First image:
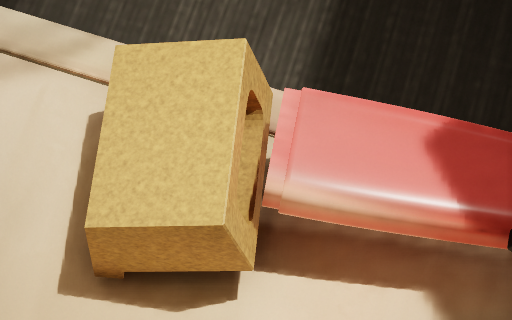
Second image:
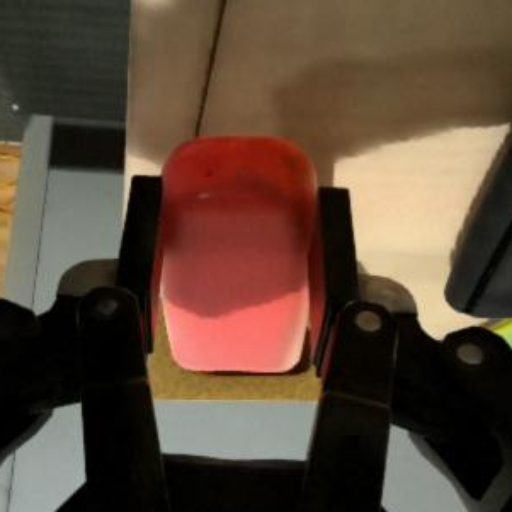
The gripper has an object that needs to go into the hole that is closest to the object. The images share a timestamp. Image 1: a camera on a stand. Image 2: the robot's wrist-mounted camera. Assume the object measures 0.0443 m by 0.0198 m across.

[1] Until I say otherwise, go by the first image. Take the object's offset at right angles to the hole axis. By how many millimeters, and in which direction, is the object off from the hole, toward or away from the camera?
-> 1.5 mm away from the camera
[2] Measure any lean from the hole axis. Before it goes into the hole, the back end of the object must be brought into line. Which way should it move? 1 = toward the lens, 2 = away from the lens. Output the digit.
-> 1
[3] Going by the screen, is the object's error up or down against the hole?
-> The error is up on the screen.
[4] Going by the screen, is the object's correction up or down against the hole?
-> The correction is down on the screen.
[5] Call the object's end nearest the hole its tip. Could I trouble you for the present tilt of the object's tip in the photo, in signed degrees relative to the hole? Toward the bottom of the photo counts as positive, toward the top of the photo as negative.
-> -13°
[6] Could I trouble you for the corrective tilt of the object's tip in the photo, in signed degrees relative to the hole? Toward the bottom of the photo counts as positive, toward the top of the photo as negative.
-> +13°
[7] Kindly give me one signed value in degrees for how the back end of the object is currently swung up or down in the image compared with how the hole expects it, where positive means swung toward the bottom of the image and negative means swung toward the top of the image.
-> +13°
